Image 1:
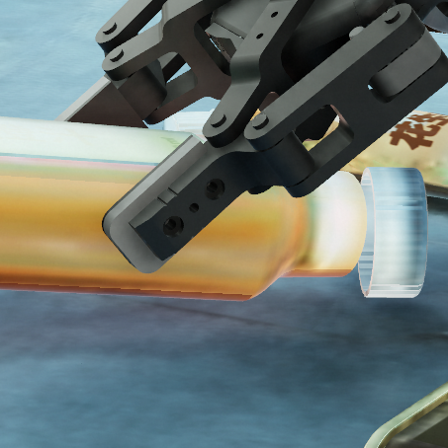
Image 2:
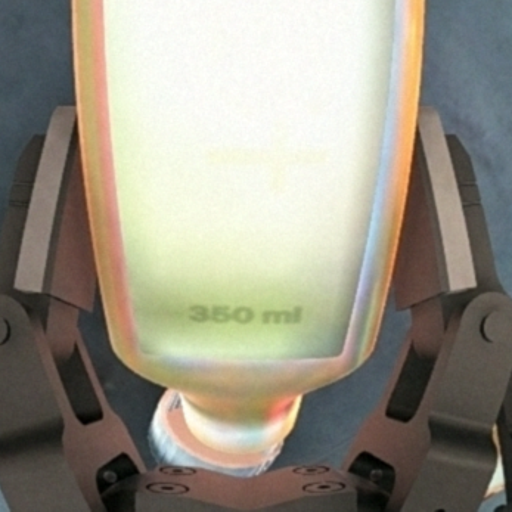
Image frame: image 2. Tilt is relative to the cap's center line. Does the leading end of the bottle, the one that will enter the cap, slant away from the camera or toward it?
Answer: away

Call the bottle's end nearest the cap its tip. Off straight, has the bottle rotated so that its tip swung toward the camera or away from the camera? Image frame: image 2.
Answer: Away from the camera

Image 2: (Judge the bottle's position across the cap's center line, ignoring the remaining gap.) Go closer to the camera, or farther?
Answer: Farther.

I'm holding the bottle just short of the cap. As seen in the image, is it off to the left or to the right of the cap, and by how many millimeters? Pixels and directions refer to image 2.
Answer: To the right, 3 mm

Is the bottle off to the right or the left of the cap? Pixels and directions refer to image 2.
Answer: It's off to the right.

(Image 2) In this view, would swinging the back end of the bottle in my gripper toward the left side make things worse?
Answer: Yes
